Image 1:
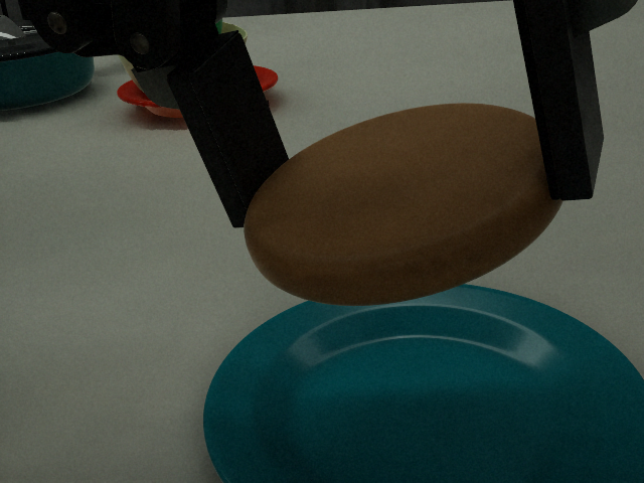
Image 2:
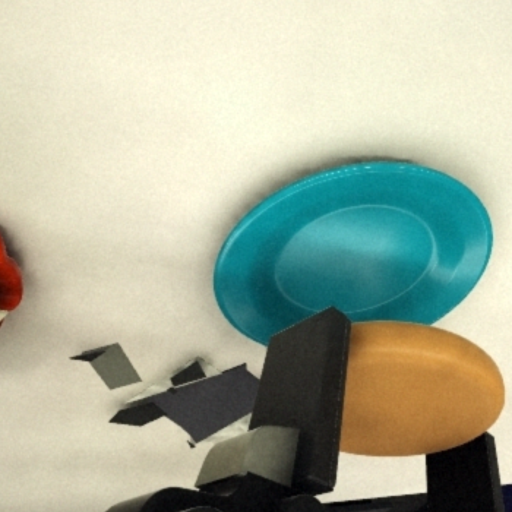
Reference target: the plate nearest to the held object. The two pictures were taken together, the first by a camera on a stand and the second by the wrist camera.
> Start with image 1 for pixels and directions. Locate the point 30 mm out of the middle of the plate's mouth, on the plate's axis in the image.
[420, 271]
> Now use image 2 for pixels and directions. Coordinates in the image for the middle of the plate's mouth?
[360, 278]
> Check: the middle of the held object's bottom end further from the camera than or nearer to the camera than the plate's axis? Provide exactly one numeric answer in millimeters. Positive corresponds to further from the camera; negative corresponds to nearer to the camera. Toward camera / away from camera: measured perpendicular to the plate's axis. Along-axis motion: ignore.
-4.2
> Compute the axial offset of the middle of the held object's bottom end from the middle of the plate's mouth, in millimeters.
42.5
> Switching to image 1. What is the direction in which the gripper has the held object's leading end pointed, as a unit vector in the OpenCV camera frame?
[0.29, 0.82, 0.50]
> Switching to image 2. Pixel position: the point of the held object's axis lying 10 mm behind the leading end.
[385, 414]
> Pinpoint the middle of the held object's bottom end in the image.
[386, 381]
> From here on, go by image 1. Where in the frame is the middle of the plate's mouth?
[420, 385]
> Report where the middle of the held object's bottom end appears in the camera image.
[404, 212]
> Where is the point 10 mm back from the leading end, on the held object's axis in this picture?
[392, 171]
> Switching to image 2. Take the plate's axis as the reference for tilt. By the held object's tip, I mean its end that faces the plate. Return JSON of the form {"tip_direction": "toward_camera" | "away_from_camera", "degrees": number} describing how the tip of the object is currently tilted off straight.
{"tip_direction": "away_from_camera", "degrees": 4}
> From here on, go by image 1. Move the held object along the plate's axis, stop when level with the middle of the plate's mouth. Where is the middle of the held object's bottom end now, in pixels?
[406, 378]
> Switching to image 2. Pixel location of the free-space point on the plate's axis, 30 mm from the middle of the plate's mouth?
[380, 350]
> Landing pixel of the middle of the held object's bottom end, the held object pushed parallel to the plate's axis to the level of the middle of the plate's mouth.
[357, 271]
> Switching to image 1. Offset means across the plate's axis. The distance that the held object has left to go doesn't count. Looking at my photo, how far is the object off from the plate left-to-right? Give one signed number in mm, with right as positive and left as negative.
-3.3 mm
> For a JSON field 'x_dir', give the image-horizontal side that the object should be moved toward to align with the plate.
right
